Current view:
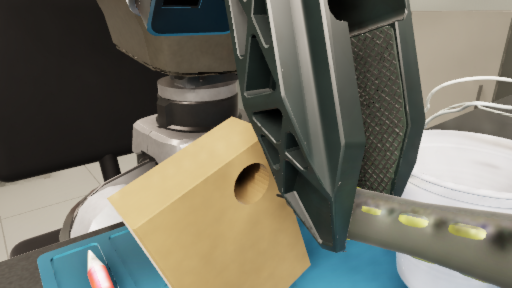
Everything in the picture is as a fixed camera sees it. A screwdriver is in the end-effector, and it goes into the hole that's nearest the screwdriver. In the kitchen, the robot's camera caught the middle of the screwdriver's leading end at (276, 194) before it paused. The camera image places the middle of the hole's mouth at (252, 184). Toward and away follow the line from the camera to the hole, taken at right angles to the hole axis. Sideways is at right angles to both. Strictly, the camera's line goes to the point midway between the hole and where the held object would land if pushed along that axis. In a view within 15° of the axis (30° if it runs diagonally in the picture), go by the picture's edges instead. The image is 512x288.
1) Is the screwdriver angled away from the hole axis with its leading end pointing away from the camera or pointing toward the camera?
Away
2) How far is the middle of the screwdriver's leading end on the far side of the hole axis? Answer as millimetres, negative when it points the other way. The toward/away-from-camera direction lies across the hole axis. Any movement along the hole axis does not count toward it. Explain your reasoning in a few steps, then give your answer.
Leading end at (276, 194), hole at (252, 184)
Gap along the axis ≈ 10.4 mm
Pushed straight in, it lands at (257, 183)
Its miss has a component of 4.1 px away from the camera
Scale that way ≈ 2.0 px/mm
Offset = 4.1 / 2.0 = 2.0 mm
Answer: 2.0
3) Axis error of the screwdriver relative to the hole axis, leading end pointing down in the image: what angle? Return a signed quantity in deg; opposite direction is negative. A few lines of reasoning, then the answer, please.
Leading end at (276, 194)
50 mm back along its center line: (427, 231)
If it were straight, that would be at (424, 279)
The difference has a component of 42.0 px up in the image
At about 4.51 px/mm, that's 42.0 / 4.51 = 9.3 mm
Its back end leans asin(9.3 / 50) = 11° that way, so its leading end points down in the image
Answer: 11
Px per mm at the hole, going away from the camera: 2.0
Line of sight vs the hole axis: 45°
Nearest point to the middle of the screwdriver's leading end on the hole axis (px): (271, 195)
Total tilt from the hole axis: 14°
